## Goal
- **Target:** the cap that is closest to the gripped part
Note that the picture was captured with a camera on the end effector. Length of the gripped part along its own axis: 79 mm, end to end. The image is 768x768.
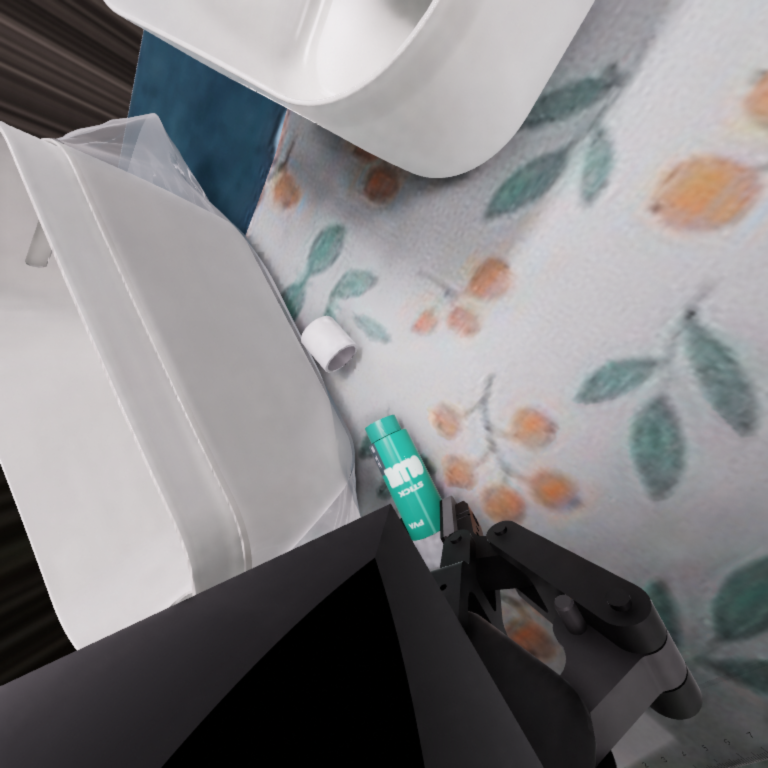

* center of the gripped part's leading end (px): (379, 421)
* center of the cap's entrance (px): (341, 358)
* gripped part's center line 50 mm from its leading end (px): (419, 503)
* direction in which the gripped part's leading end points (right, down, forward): [-0.43, -0.87, 0.24]
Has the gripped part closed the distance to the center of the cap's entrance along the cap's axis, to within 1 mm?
no
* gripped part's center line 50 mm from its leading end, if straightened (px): (438, 490)
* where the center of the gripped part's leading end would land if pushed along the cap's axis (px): (335, 369)
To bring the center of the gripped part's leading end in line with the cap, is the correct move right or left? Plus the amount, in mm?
right, 7.3 mm
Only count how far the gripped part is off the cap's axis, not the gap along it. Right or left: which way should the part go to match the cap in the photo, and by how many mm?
Right, 7.3 mm
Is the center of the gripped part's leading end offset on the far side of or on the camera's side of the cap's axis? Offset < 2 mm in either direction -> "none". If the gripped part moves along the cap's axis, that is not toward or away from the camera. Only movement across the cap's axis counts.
far side
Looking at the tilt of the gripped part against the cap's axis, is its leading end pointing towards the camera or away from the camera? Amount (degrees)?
0°
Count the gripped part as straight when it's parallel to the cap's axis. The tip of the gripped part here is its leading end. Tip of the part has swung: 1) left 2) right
2
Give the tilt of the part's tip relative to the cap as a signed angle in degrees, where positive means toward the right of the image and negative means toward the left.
+15°
